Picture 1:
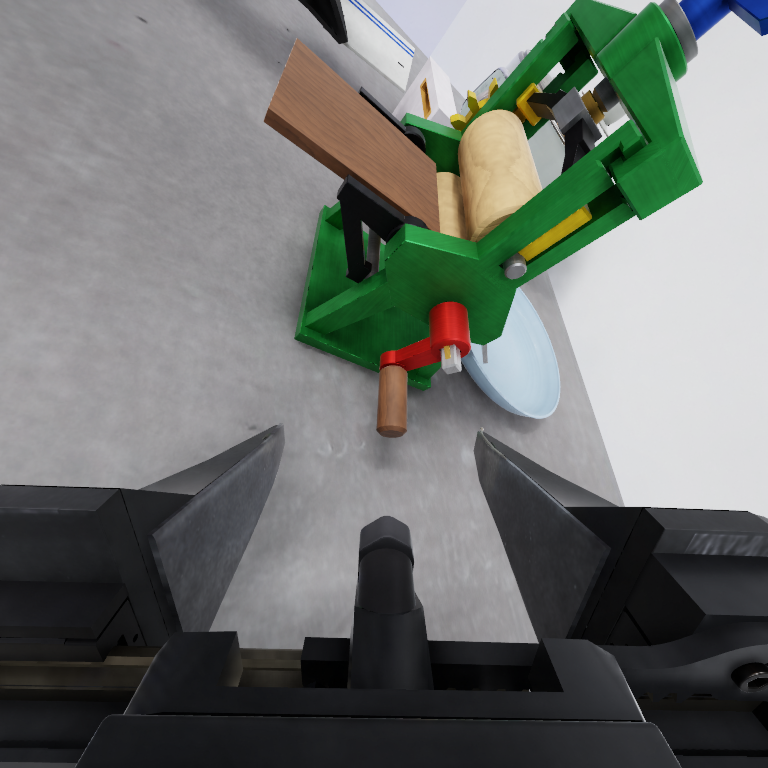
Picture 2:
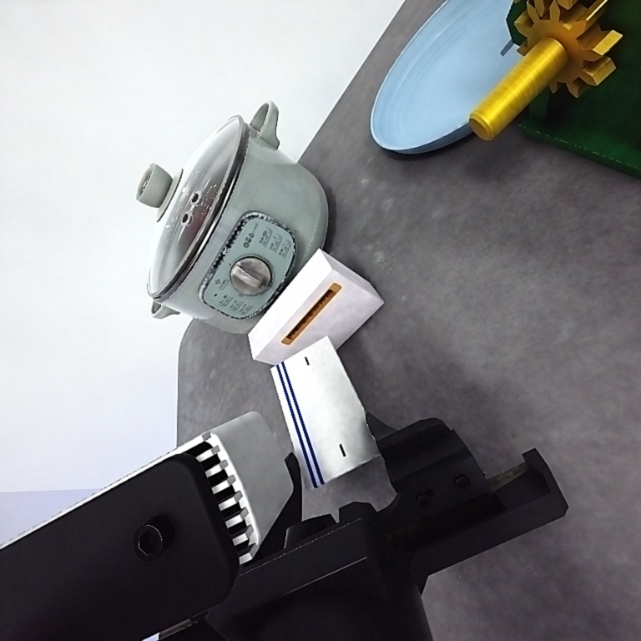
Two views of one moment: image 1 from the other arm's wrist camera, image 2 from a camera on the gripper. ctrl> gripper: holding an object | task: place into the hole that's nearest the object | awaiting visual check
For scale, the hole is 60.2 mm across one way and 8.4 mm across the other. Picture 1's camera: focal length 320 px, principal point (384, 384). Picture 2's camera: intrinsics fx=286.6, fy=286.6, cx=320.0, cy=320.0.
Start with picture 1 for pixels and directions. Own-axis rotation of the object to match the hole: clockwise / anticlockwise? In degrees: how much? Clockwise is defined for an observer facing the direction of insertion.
21° anticlockwise
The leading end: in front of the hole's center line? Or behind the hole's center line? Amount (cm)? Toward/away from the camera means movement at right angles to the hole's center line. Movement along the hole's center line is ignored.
2.26 cm behind
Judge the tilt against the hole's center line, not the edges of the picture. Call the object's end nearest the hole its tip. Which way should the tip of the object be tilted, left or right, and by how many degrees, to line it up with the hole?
Left, 5 degrees
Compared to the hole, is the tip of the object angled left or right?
Right.
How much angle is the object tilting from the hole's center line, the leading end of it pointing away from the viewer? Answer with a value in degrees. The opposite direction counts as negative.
-4
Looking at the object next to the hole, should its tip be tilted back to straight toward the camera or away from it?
Its tip should be tilted back away from the camera.
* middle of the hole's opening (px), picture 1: (425, 98)
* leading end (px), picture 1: (409, 71)
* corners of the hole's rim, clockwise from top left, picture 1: (425, 80), (430, 109), (424, 117), (420, 88)
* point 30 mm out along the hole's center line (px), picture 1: (405, 78)
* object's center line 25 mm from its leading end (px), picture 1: (390, 54)
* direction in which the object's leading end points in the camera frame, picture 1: [0.85, 0.24, 0.47]
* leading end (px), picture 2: (299, 352)
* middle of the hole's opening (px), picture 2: (310, 315)
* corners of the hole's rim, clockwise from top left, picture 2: (329, 288), (336, 292), (292, 340), (285, 337)
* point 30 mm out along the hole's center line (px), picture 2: (321, 340)
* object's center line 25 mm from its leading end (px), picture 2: (309, 377)
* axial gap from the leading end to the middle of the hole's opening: 2.28 cm
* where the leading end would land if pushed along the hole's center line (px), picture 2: (292, 333)
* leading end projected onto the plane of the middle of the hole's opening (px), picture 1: (424, 86)
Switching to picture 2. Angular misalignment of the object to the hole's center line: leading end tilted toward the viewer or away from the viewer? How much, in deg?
6° toward
